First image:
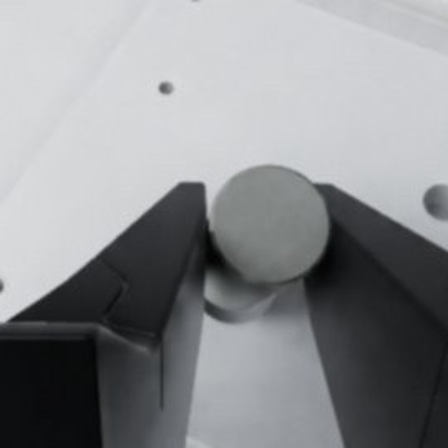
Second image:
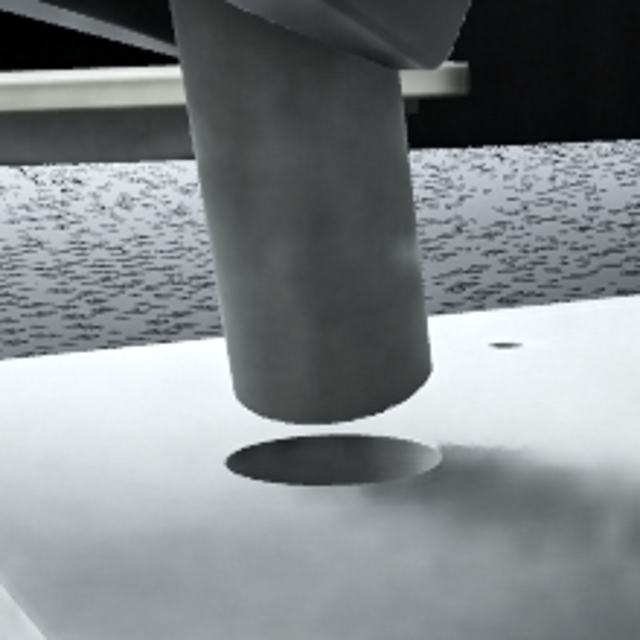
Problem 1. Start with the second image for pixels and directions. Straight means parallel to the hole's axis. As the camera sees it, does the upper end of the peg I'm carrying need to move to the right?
Yes
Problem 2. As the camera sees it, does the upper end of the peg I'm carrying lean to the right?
No
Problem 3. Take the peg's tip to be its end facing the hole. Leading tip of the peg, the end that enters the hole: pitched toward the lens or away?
Away
